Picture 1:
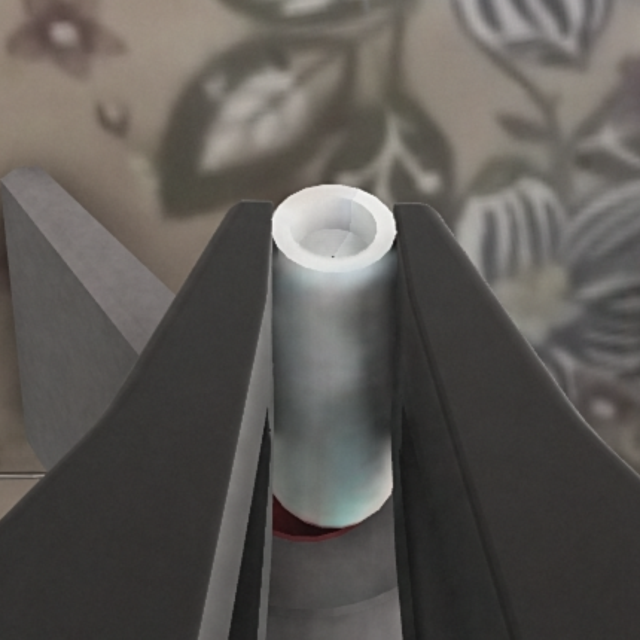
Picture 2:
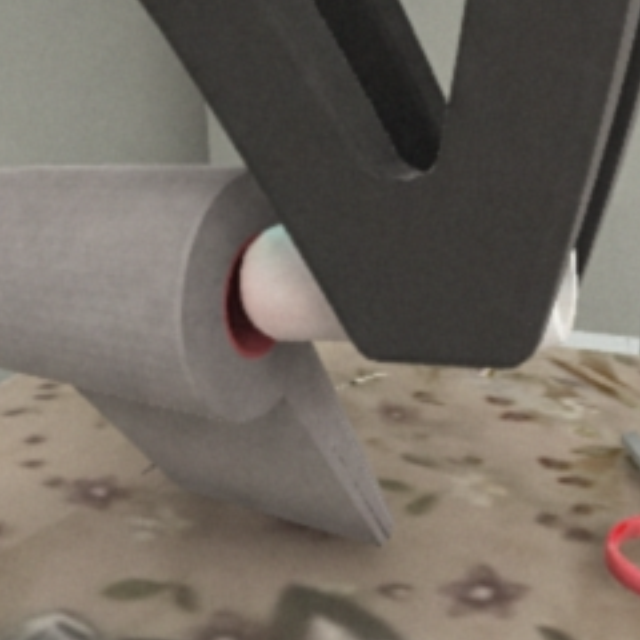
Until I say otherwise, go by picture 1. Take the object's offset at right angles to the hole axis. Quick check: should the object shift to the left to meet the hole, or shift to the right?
It should shift to the left.

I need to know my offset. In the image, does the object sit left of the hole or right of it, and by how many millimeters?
Right of it, 2 mm

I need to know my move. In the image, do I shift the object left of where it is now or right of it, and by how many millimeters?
Left of it, 2 mm

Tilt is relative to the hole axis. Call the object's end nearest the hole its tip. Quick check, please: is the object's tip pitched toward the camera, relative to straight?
No

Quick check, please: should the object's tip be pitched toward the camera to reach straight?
Yes

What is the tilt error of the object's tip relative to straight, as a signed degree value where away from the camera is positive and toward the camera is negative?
+7°

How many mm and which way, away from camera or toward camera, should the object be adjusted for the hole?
2 mm away from the camera.

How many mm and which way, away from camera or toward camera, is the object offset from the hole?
2 mm toward the camera.

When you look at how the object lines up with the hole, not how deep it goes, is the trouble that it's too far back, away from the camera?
No
